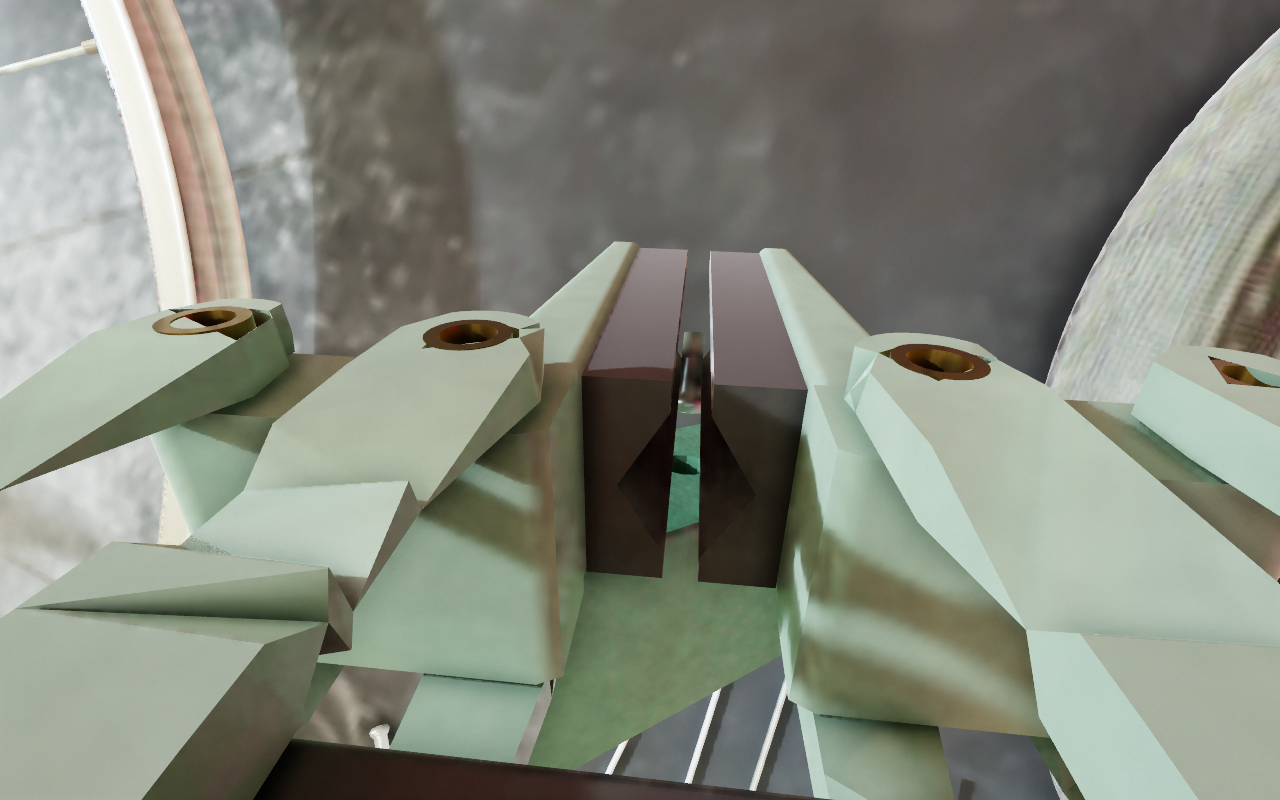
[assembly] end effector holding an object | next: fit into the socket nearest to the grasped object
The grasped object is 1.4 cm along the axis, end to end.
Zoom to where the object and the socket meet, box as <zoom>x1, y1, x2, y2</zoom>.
<zoom>600, 310, 800, 510</zoom>
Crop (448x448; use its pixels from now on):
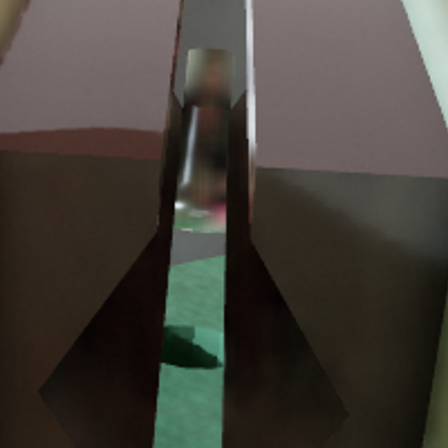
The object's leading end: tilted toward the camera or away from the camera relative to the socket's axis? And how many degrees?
21 degrees toward
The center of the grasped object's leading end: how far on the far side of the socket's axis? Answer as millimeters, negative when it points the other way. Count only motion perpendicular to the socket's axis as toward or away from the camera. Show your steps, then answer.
Leading end at (197, 230), socket at (190, 346)
Gap along the axis ≈ 9.4 mm
Pushed straight in, it lands at (186, 346)
Its miss has a component of 0.2 px toward the camera
Scale that way ≈ 5.12 px/mm
Offset = 0.2 / 5.12 = 0.0 mm
=> 0.0
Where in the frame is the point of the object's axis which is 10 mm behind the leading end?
(208, 98)
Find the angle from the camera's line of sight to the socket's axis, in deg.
67
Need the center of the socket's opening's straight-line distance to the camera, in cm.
10.3 cm
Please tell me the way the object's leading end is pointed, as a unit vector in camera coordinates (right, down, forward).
[-0.09, 0.99, -0.07]
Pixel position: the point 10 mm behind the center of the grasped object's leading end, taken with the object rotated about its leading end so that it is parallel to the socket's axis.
(208, 100)
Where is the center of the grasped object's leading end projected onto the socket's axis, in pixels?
(200, 231)
